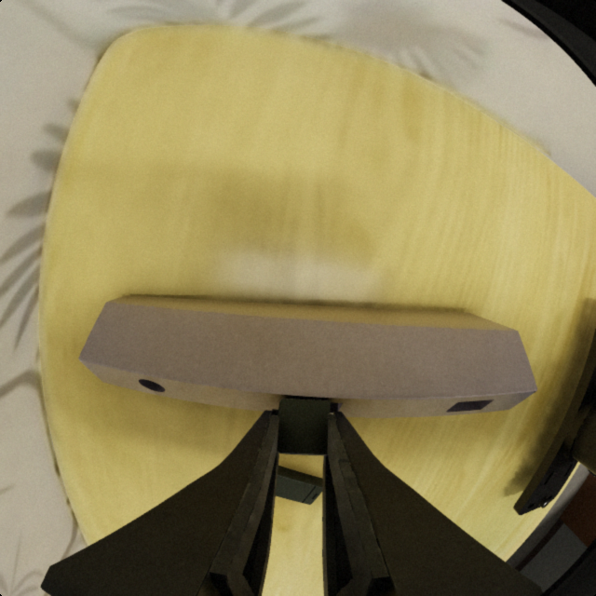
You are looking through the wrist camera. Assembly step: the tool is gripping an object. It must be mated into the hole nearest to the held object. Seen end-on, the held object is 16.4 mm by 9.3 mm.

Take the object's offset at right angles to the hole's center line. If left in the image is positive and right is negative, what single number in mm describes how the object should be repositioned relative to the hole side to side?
-3.4 mm

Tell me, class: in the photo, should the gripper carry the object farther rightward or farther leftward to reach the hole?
It should carry it farther rightward.

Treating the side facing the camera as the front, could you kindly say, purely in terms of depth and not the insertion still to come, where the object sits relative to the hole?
In front of it

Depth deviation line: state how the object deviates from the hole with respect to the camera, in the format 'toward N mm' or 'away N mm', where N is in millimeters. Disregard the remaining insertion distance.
toward 6.5 mm

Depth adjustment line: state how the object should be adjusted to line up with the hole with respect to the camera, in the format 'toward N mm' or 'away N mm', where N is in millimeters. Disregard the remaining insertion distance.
away 6.5 mm

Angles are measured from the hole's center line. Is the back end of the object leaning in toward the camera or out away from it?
away
